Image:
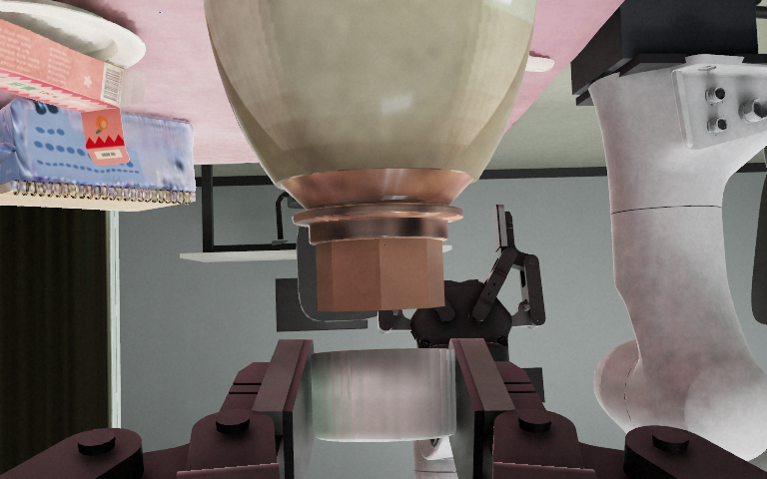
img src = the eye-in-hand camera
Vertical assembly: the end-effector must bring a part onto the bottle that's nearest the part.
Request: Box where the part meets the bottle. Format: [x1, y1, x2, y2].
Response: [270, 240, 490, 460]
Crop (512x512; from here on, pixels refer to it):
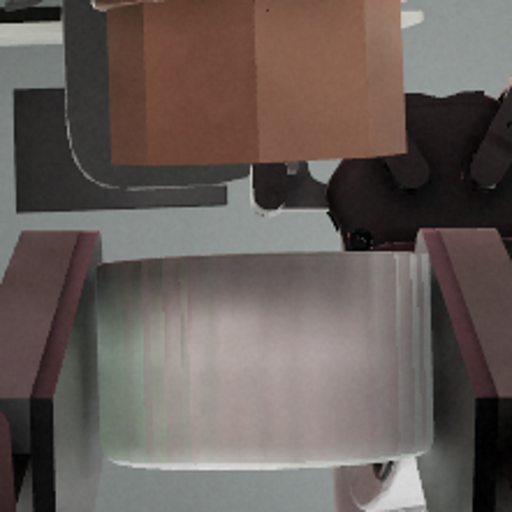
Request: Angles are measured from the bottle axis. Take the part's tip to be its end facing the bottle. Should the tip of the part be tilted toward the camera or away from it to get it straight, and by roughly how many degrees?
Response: Toward the camera, 7°
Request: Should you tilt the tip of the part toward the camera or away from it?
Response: toward
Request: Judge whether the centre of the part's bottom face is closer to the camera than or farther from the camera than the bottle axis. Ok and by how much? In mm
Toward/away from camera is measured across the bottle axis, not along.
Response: Unclear from this view: somewhere between 8.0 mm closer and 17.0 mm farther. I'd look again from closer, or from another side.
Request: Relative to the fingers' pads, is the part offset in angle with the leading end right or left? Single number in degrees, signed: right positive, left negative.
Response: -1
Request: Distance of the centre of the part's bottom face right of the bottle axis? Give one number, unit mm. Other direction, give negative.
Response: 0.0
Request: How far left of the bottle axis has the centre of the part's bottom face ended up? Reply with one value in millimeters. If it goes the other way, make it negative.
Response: 0.0
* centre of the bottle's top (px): [259, 158]
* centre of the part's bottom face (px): [263, 260]
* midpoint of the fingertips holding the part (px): [259, 362]
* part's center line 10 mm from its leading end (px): [266, 379]
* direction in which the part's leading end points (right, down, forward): [-0.03, -0.98, 0.19]
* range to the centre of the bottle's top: 14.2 cm
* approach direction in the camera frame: [-0.03, -1.00, 0.06]
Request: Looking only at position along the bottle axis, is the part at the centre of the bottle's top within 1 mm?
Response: no
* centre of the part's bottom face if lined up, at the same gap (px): [263, 271]
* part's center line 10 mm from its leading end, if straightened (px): [267, 378]
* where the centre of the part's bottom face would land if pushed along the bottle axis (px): [260, 155]
